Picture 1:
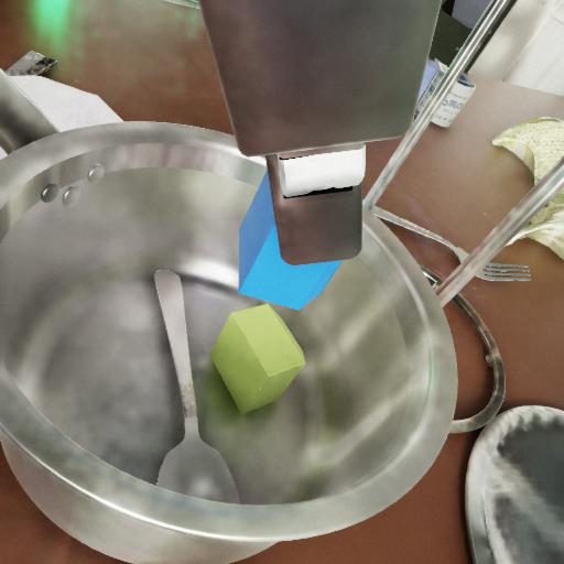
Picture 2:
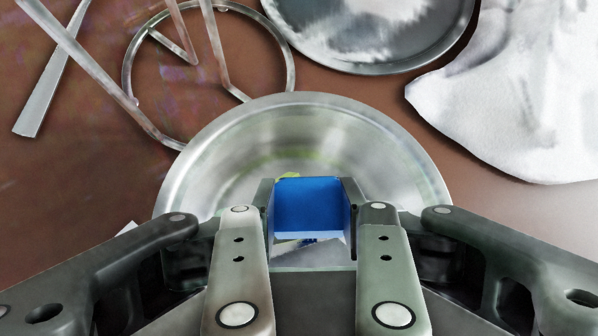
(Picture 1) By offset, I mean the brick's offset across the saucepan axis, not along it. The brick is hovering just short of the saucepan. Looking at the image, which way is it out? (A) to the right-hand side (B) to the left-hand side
A
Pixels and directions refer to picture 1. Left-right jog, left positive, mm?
8.2 mm
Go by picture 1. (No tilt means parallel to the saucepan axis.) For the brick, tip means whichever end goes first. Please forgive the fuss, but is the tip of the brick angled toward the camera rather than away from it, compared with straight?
Yes
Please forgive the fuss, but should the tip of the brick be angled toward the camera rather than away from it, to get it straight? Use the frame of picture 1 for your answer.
No
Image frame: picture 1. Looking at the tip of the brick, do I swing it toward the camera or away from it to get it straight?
Away
